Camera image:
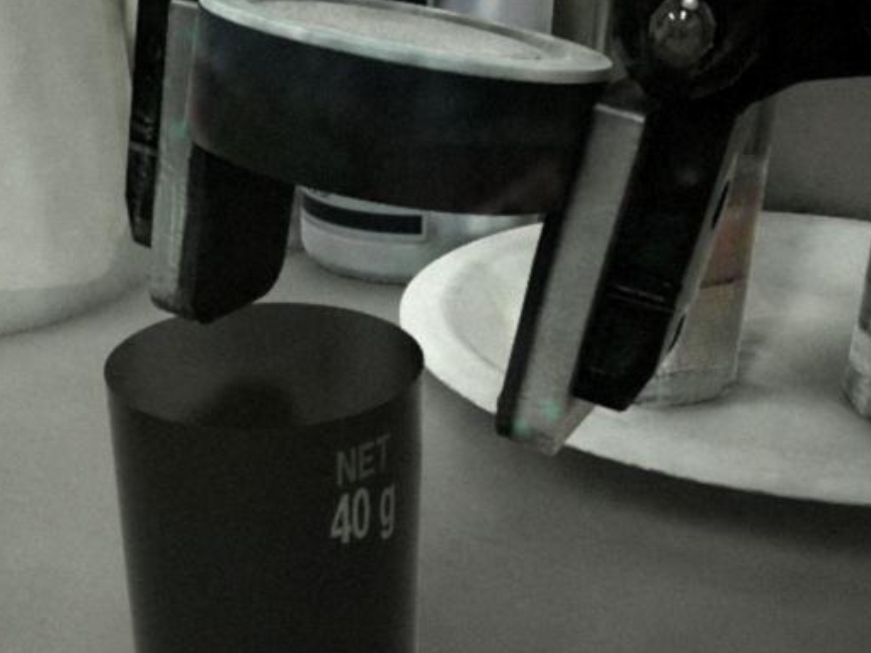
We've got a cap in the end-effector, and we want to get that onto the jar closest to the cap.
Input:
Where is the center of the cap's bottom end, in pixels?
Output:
(382,152)
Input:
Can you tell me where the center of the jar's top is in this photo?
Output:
(264,357)
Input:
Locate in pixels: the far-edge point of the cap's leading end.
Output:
(372,113)
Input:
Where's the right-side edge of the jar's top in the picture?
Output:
(425,354)
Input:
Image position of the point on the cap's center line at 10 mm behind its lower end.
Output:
(401,52)
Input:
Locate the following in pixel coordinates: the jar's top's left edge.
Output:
(104,360)
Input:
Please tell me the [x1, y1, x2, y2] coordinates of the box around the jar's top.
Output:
[105, 301, 424, 428]
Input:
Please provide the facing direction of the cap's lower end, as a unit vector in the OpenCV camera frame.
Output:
[-0.16, 0.89, 0.42]
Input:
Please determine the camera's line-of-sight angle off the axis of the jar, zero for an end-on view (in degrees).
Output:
67
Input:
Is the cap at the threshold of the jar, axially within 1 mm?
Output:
no
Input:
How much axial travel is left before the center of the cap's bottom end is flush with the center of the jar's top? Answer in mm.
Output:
29.4 mm
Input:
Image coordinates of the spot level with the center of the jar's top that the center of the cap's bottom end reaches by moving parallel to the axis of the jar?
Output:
(380,412)
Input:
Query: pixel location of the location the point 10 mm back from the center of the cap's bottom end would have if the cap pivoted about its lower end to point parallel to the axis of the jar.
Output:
(382,50)
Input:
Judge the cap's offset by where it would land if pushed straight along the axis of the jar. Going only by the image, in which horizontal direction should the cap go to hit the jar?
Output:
Leftward
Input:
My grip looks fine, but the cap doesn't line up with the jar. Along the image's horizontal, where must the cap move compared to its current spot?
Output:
To the left of it.
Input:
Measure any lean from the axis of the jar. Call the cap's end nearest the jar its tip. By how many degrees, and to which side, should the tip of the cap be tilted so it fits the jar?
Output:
10° to the right
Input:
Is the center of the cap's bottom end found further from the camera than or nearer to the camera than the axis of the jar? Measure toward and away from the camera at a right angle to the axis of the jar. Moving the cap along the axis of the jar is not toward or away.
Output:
nearer
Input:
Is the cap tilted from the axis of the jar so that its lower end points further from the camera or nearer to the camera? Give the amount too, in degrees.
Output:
0°
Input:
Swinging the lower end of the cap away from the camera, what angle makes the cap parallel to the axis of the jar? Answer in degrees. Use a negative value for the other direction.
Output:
0
